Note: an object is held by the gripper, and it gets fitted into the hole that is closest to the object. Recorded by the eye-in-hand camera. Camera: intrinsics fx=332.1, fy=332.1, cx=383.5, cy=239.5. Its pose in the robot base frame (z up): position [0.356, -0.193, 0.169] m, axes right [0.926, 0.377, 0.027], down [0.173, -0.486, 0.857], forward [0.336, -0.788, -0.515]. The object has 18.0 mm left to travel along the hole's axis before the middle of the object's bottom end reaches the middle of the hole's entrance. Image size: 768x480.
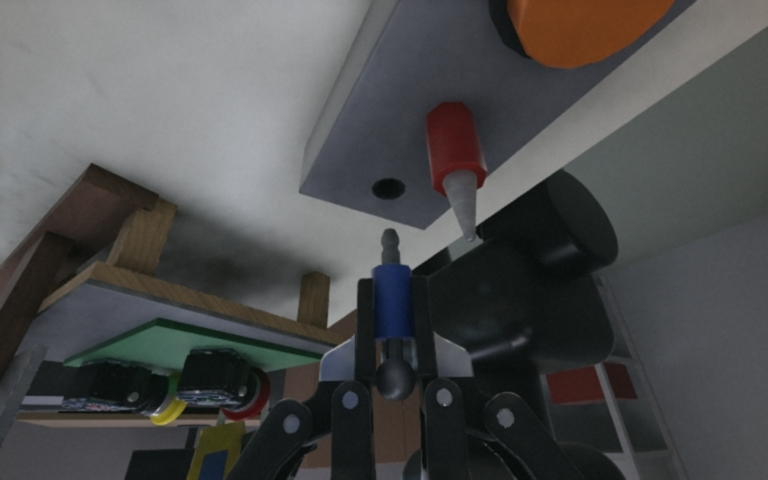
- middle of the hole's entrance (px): [388, 189]
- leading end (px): [389, 230]
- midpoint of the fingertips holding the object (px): [392, 285]
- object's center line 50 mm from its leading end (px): [394, 350]
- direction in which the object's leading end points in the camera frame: [-0.03, -0.92, 0.39]
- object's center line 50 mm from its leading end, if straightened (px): [394, 347]
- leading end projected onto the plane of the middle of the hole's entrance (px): [388, 197]
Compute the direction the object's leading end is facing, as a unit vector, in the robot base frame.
[-0.06, 0.13, -0.99]
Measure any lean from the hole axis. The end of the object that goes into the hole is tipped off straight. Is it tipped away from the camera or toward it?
toward
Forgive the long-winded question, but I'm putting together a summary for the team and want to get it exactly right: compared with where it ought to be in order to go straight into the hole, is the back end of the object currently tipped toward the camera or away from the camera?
Away
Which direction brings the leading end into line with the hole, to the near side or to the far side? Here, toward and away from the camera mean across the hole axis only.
near side
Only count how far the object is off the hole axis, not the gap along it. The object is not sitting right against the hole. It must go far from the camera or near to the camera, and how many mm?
Near to the camera, by 6 mm.
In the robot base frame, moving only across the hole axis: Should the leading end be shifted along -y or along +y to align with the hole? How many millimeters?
+y, 6 mm
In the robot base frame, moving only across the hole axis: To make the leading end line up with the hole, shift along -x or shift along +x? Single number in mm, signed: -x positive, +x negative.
2
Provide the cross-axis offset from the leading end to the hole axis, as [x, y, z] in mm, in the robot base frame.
[-2.1, 5.5, 0.0]
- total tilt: 8 deg
